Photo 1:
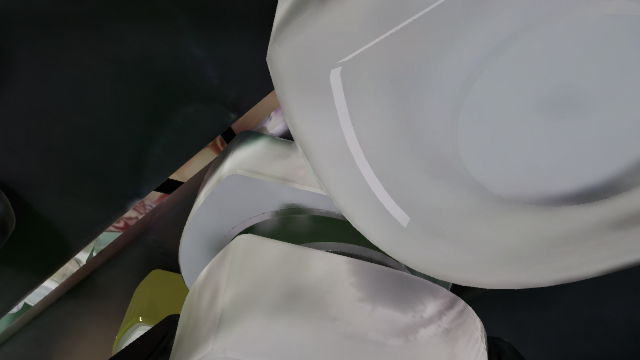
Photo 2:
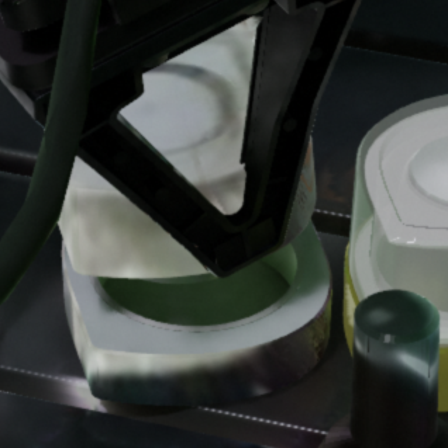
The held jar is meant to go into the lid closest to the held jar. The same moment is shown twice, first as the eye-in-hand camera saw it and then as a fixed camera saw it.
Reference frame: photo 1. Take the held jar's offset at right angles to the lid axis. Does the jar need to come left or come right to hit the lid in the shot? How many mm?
Left, 4 mm

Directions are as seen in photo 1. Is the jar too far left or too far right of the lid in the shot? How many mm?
Right, 4 mm

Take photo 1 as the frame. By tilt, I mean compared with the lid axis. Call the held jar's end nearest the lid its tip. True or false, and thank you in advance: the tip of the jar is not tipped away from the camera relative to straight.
False

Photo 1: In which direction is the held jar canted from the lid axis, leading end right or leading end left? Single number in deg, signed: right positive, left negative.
0

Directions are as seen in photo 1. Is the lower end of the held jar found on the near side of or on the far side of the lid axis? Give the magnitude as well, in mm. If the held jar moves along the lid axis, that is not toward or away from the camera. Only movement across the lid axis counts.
Near side, 1 mm
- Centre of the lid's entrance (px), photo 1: (312,280)
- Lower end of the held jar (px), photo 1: (332,305)
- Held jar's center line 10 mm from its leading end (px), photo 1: (329,350)
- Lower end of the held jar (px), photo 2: (183,224)
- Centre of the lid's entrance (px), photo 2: (196,262)
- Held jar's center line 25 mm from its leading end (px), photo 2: (176,118)
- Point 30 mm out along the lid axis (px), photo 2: (195,133)
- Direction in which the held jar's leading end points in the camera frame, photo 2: [0.05, 0.80, 0.59]
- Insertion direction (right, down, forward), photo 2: [0.00, 0.81, 0.58]
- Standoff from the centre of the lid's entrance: 6 mm
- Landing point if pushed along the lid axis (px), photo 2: (183,250)
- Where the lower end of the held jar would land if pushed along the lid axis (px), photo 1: (334,280)
